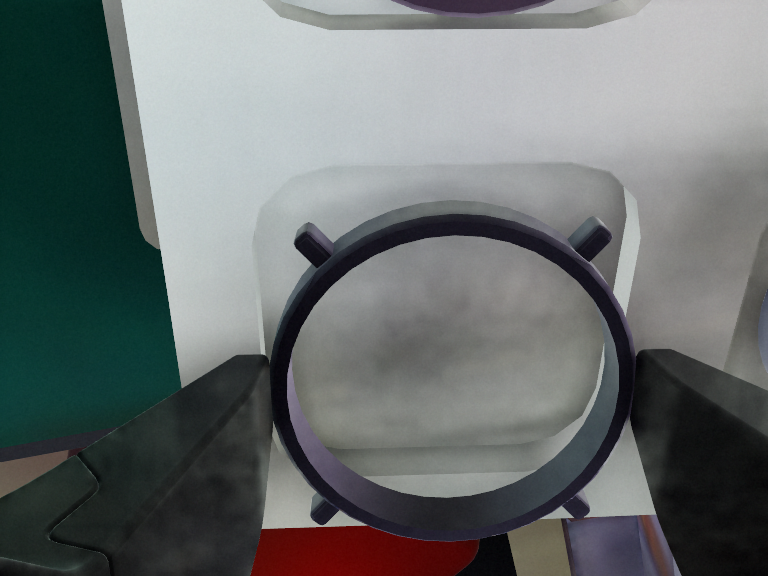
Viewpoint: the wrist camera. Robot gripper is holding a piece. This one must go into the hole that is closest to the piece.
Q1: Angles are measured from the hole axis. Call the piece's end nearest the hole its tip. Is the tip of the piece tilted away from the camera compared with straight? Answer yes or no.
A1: yes

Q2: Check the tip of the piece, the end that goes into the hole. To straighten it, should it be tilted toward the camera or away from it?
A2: Toward the camera

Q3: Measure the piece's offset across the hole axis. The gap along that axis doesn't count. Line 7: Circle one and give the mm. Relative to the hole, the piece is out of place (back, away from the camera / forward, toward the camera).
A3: Back, away from the camera, 0.9 mm

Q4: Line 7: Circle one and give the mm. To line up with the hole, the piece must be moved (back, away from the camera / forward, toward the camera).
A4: Forward, toward the camera, 0.9 mm

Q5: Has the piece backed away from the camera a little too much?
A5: Yes
